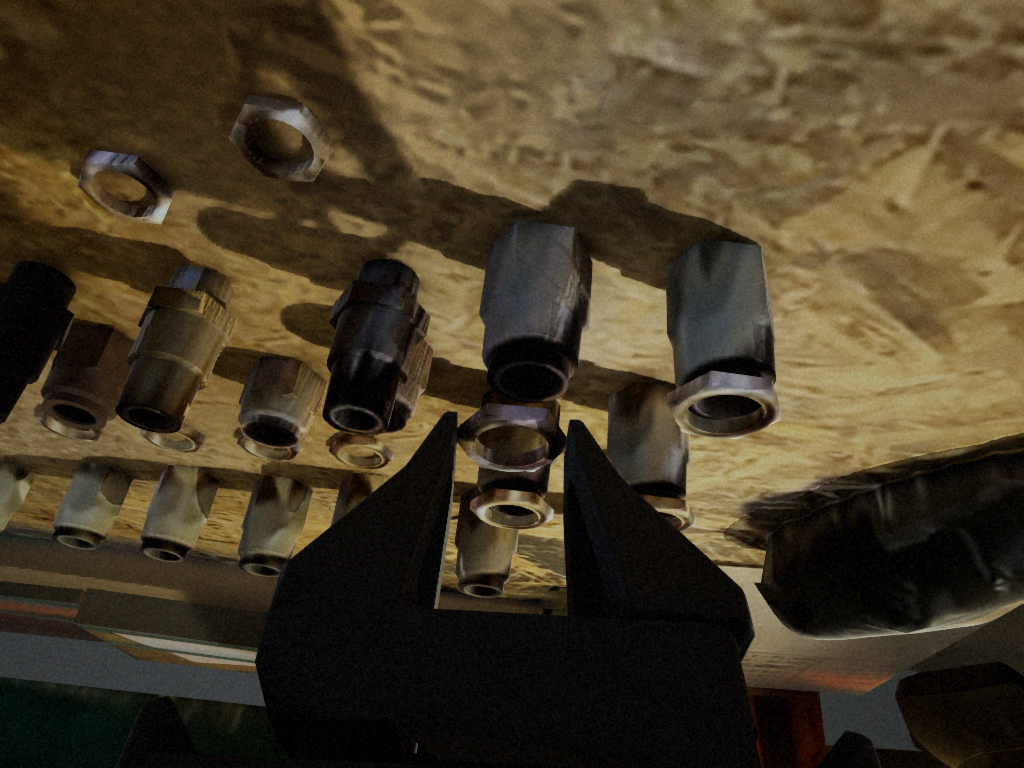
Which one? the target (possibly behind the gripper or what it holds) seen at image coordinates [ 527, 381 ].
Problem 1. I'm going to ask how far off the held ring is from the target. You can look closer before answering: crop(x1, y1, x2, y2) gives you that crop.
crop(420, 310, 620, 510)
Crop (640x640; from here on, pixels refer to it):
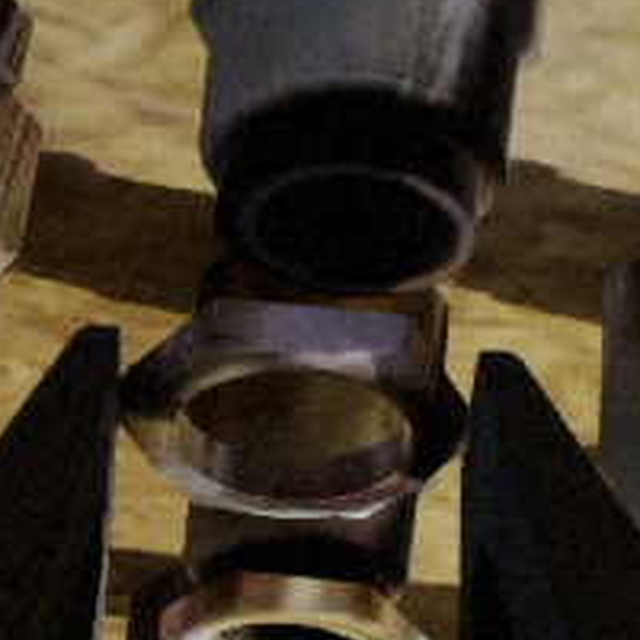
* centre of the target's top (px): (345, 230)
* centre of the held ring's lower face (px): (294, 396)
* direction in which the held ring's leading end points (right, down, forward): [0.04, -0.80, 0.60]
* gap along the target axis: 10.8 mm
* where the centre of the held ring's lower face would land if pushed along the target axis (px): (306, 282)
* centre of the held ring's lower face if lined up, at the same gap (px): (333, 347)
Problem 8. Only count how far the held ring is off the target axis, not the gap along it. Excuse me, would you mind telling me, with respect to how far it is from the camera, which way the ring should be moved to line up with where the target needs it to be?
Nearer the camera
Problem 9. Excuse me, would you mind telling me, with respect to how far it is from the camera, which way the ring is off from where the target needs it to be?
Too far from the camera
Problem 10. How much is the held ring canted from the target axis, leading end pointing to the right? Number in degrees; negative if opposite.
-3
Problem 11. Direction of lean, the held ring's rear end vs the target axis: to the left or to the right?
right
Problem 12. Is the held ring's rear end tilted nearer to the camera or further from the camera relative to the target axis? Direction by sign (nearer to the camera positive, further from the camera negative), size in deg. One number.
5
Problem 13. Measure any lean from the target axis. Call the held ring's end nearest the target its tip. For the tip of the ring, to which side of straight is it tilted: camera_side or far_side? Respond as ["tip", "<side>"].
["tip", "far_side"]
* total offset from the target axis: 9.1 mm
